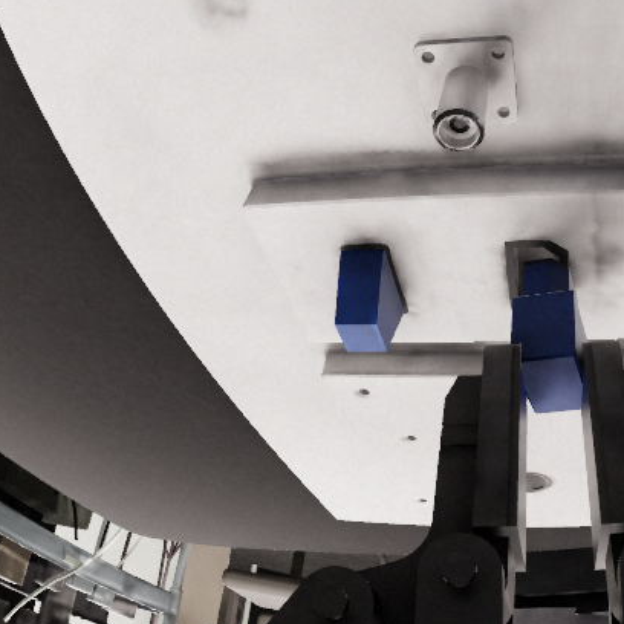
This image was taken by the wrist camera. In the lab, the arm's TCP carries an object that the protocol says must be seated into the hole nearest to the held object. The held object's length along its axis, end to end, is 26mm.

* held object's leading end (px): (553, 285)
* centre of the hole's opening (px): (537, 276)
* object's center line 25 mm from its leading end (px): (553, 384)
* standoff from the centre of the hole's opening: 2.1 mm
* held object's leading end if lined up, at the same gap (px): (537, 283)
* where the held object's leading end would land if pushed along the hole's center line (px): (552, 278)
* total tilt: 0.9 degrees
